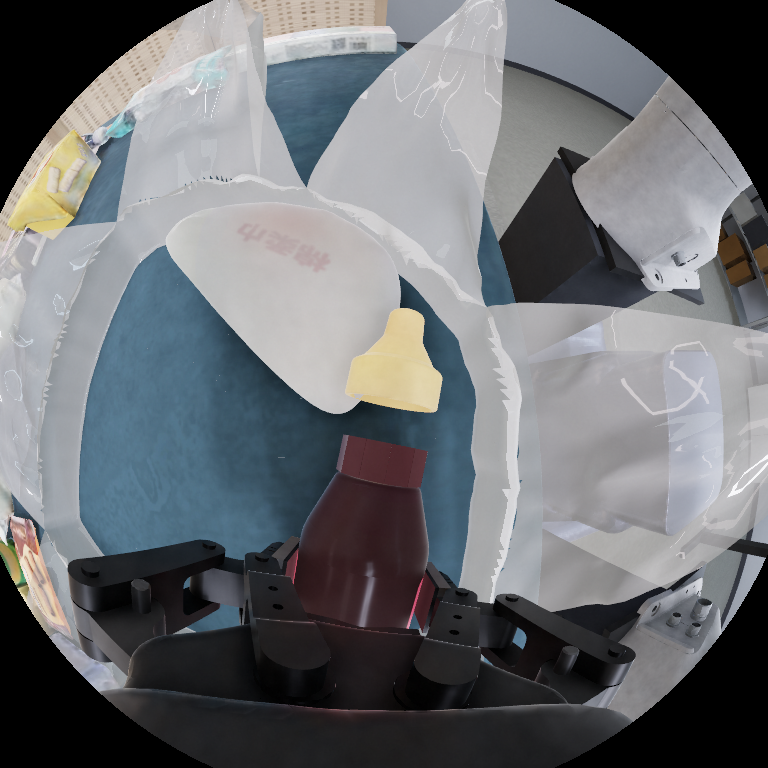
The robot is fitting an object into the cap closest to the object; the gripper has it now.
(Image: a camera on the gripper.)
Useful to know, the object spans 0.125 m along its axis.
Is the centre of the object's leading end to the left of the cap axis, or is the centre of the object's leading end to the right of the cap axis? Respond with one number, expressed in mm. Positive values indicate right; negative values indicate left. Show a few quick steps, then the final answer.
Leading end at (386, 443), cap at (390, 403)
Gap along the axis ≈ 18.0 mm
Pushed straight in, it lands at (394, 402)
Its miss has a component of 3.5 px right
Scale that way ≈ 2.24 px/mm
Offset = 3.5 / 2.24 = 1.6 mm
Answer: 1.6

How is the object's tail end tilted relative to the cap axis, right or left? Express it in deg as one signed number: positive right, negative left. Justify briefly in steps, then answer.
Leading end at (386, 443)
50 mm back along its center line: (363, 551)
If it were straight, that would be at (364, 549)
The difference has a component of 0.4 px left
At about 2.27 px/mm, that's 0.4 / 2.27 = 0.2 mm
Its tail end leans asin(0.2 / 50) = 0° that way
Answer: 0

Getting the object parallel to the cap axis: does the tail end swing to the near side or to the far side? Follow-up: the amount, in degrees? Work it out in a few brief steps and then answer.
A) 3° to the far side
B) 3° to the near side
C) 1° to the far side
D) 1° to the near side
If it were straight, the object would be seen about 92° from end-on
It's seen about 89° from end-on
Its tail end leans 92 - 89 = 3° to the near side, so its leading end points to the far side
Answer: A
